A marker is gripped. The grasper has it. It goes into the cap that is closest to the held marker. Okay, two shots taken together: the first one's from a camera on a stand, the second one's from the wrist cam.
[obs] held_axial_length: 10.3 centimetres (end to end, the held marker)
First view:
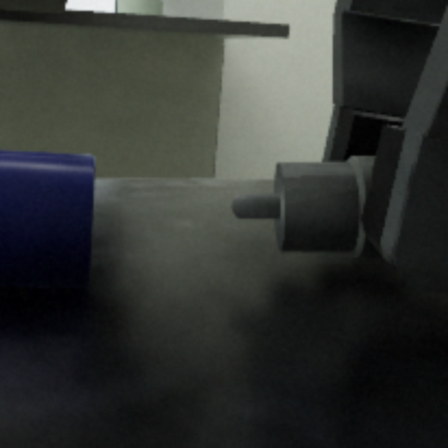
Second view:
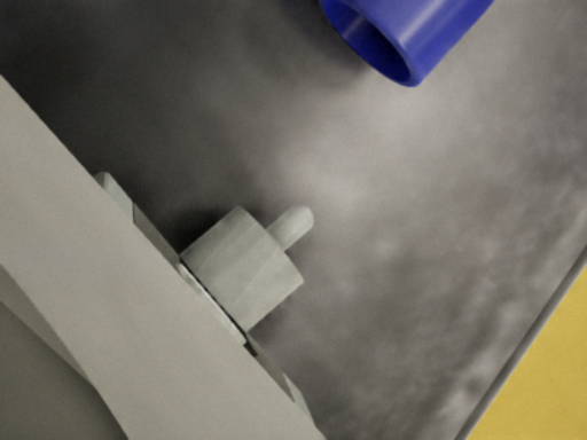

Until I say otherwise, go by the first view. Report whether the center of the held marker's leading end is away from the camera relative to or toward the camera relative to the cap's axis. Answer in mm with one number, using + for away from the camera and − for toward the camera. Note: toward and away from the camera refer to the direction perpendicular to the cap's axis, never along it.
10.0

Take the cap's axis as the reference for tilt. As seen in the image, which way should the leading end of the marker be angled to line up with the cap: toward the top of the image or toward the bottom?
top

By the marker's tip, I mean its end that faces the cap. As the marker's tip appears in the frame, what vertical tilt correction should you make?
Tip tilted up

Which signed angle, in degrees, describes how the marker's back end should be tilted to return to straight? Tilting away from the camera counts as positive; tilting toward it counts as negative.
+11°

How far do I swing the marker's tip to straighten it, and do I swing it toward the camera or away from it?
11°, toward the camera
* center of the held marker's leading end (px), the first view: (231, 206)
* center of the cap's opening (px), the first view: (92, 220)
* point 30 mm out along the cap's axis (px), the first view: (307, 228)
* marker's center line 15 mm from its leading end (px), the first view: (329, 206)
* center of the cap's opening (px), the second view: (366, 41)
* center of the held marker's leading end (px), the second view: (309, 210)
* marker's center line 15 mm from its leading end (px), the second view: (227, 280)
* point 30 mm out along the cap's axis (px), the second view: (215, 209)
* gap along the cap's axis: 21.5 mm
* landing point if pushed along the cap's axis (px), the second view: (413, 95)
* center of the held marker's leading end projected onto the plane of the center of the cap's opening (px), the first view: (93, 200)

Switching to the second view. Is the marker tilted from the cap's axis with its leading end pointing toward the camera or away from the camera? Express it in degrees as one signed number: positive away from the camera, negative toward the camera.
9
